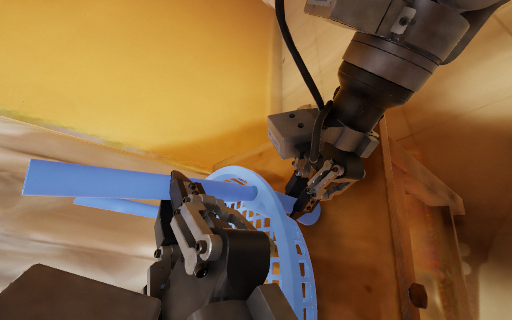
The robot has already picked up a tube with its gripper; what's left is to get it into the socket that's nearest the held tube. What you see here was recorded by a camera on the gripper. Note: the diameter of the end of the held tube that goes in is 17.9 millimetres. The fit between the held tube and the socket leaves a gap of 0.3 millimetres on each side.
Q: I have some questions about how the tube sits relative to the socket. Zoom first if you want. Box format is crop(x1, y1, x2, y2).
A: crop(170, 140, 270, 240)
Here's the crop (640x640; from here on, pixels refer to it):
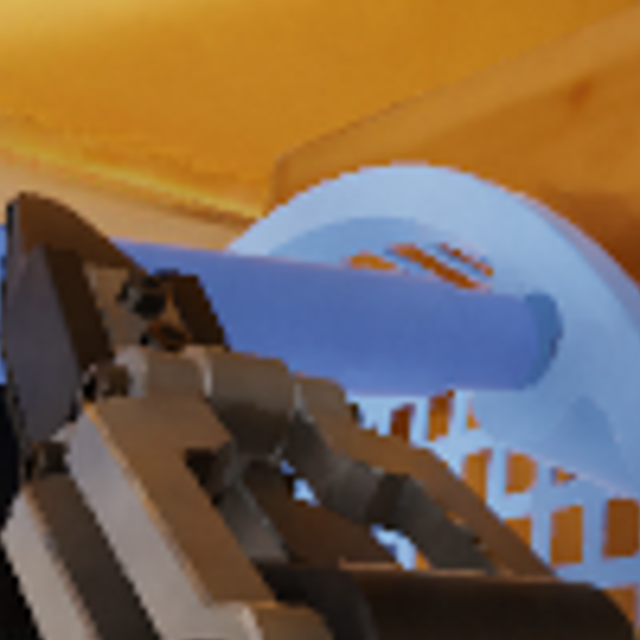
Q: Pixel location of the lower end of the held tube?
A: (505, 342)
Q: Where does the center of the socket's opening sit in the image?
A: (528, 340)
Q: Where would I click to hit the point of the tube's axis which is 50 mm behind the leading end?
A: (287, 325)
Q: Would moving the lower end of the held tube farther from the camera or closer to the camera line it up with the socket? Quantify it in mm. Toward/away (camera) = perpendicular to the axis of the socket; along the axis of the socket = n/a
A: closer, 2.2 mm
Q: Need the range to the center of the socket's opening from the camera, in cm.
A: 26.1 cm
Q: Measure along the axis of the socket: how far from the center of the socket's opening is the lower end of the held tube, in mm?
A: 3.3 mm
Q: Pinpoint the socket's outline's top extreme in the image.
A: (543, 291)
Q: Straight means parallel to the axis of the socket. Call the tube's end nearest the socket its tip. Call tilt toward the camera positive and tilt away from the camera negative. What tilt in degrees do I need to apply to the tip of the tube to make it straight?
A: +12.9°
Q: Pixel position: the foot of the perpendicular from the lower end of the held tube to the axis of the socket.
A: (514, 336)
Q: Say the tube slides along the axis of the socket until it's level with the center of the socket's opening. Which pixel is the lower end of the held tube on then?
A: (519, 346)
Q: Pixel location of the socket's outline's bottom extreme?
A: (513, 390)
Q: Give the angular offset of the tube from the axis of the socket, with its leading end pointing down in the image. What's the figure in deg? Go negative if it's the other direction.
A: -8.8
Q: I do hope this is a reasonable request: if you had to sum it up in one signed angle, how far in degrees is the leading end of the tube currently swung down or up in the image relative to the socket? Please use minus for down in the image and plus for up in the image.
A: +8.8°
